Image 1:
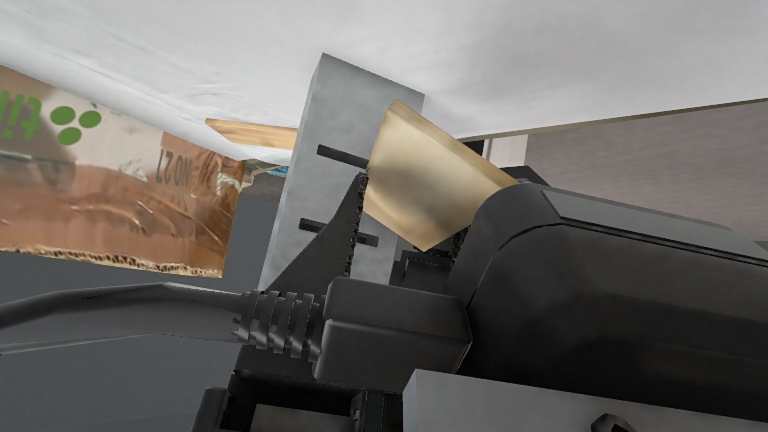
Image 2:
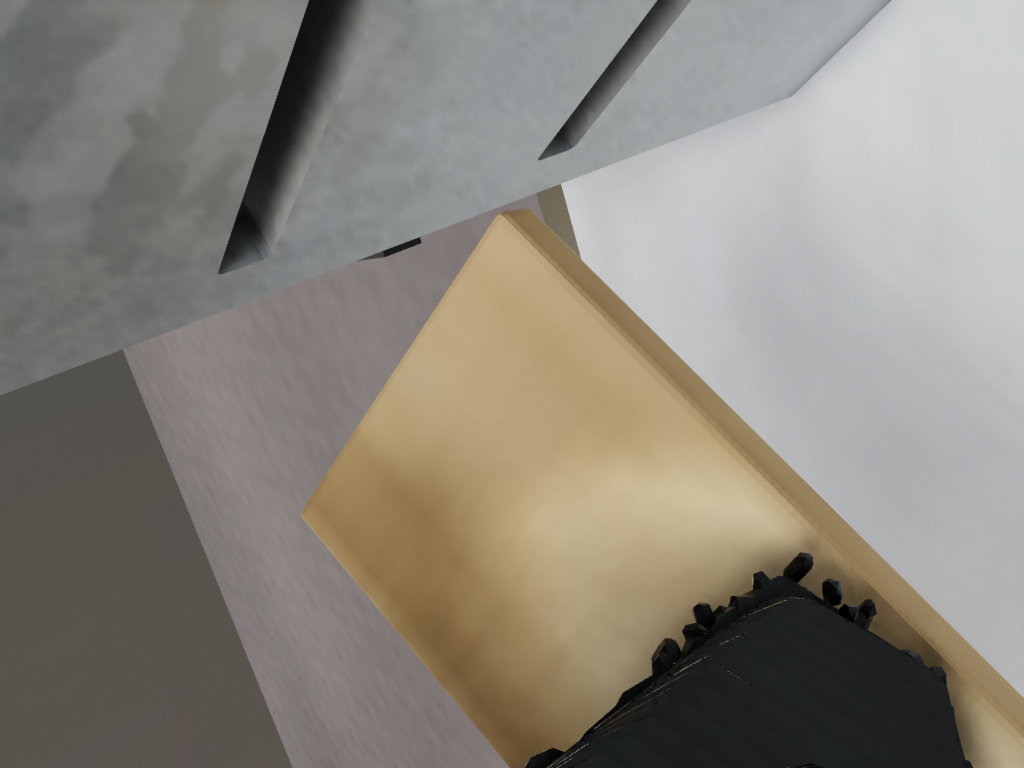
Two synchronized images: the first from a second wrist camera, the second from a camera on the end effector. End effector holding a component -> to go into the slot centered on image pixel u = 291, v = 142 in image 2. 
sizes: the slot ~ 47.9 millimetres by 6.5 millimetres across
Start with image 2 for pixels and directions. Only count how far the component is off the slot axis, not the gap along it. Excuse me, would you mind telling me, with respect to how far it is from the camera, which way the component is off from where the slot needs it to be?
Too far from the camera
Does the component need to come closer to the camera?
Yes.
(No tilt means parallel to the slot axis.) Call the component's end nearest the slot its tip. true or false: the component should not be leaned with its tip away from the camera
true
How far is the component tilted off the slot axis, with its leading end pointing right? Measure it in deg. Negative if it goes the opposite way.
-12
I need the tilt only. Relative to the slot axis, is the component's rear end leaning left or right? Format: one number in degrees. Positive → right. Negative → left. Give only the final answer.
12
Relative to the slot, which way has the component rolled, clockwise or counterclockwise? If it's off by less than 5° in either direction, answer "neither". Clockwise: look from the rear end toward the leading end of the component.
clockwise
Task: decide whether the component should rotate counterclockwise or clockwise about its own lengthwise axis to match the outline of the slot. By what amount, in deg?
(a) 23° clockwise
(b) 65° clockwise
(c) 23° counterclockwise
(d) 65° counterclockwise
c
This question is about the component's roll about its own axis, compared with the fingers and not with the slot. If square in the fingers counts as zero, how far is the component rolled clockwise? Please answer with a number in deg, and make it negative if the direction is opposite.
23
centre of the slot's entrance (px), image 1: [340, 233]
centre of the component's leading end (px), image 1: [391, 224]
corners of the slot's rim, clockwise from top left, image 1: [300, 217], [379, 236], [377, 247], [298, 228]
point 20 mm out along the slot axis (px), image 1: [350, 231]
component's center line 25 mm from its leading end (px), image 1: [401, 212]
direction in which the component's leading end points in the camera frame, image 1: [-0.18, 0.26, 0.95]
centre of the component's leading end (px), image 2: [402, 373]
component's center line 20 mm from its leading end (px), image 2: [525, 508]
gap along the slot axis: 18.0 mm
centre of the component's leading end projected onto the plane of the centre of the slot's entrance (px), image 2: [322, 234]
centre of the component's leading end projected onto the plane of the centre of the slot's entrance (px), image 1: [379, 226]
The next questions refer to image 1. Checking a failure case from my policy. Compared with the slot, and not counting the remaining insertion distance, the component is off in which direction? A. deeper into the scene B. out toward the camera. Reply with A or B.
A
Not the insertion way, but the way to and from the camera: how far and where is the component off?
24.6 mm too far from the camera
